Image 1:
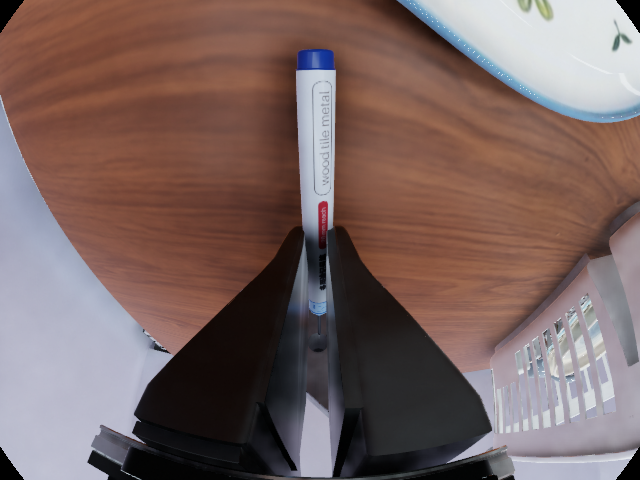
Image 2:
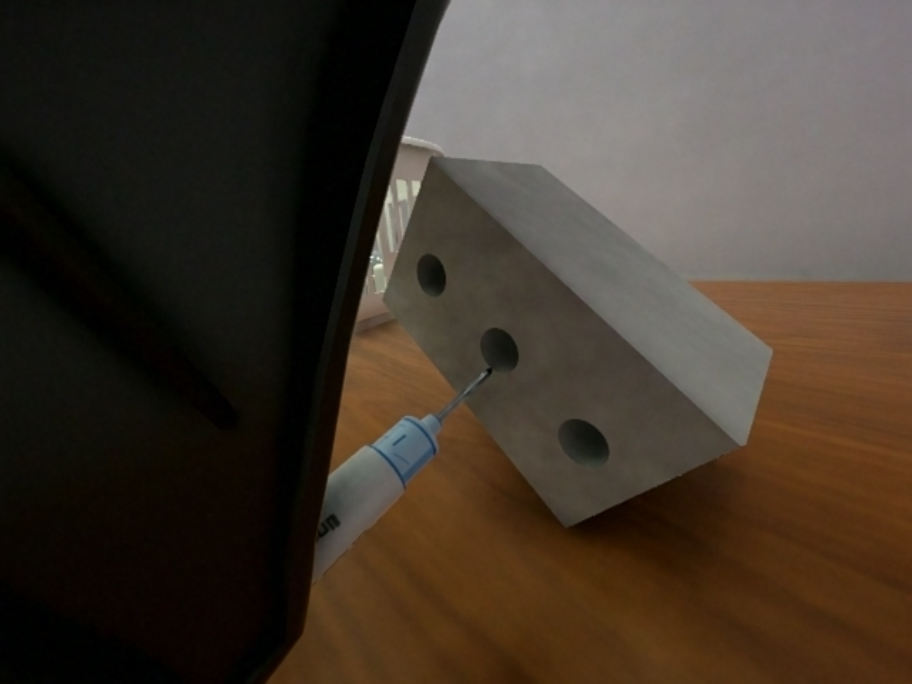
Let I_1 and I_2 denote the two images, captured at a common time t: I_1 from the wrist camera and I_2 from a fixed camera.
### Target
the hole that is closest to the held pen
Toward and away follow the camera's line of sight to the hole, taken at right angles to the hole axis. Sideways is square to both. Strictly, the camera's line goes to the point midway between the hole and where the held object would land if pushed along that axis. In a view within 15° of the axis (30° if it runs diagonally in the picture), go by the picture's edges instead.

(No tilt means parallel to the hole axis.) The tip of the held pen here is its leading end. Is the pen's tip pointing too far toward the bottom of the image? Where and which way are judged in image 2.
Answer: No
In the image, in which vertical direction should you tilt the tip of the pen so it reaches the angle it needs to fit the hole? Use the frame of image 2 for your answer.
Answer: Down
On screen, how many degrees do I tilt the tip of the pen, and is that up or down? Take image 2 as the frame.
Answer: 11.1°, down
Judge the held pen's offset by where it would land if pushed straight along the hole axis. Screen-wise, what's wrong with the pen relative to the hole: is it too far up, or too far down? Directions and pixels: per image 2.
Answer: It's too far down on the screen.
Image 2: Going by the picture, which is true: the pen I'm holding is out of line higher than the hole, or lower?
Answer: lower
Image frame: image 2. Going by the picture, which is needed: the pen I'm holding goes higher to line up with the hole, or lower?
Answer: higher
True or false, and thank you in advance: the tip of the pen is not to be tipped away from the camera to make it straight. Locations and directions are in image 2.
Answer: False
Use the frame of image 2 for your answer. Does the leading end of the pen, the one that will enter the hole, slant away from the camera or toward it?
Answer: toward
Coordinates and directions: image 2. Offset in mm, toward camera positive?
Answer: -2.5 mm
